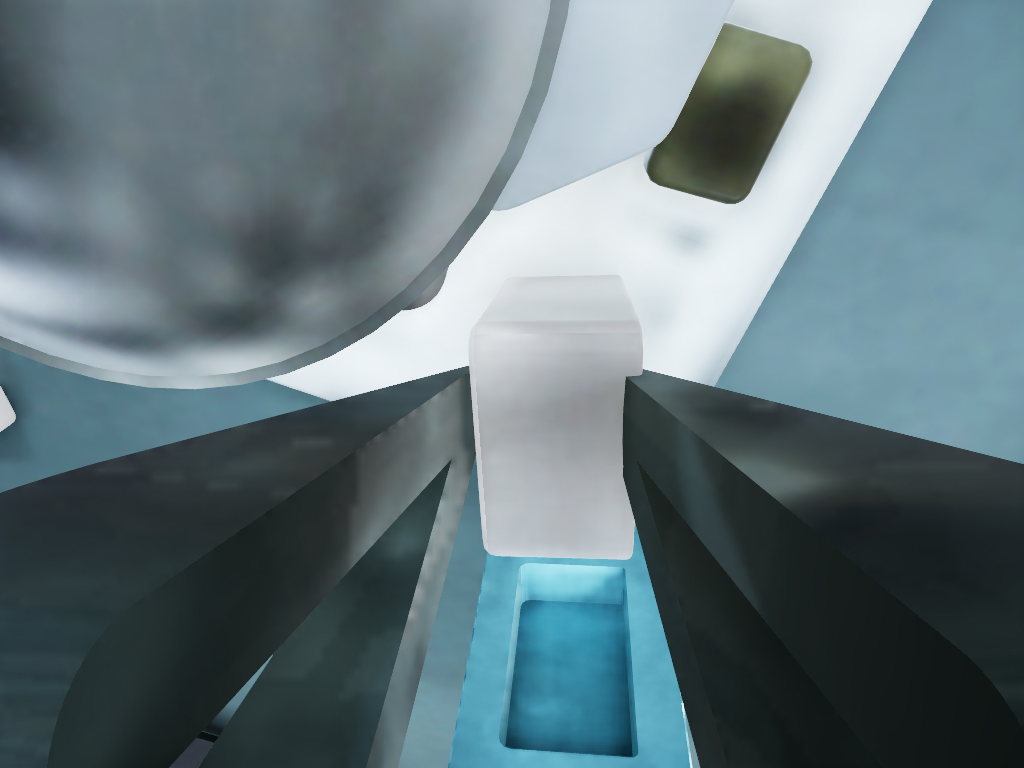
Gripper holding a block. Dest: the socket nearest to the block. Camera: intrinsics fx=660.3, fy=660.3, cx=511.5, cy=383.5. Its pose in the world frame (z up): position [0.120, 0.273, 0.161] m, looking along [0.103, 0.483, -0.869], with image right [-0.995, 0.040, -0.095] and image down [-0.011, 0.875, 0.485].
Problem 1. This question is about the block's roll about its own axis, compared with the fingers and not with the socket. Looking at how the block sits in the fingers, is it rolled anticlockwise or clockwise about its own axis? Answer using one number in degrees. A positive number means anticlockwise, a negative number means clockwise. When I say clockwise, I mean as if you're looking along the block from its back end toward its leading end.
-1

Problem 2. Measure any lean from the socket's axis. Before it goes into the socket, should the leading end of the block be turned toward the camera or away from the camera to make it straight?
away

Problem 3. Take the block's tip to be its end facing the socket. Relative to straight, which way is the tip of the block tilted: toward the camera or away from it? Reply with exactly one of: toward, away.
toward

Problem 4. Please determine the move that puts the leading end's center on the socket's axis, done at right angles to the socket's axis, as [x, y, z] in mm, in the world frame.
[-1.8, 0.0, 0.4]

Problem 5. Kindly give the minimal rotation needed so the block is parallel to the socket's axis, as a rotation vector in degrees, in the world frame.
[-6, 0, 0]

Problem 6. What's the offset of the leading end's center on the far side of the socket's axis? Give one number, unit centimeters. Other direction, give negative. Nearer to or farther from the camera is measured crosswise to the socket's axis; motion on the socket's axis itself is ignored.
0.0

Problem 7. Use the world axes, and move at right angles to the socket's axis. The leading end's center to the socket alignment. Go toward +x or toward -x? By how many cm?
-x, 0.2 cm
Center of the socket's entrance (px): (570, 645)
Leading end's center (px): (560, 492)
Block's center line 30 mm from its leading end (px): (558, 329)
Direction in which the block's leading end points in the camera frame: [0.04, 0.92, 0.39]
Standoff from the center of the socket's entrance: 3.8 cm
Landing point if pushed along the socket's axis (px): (561, 643)
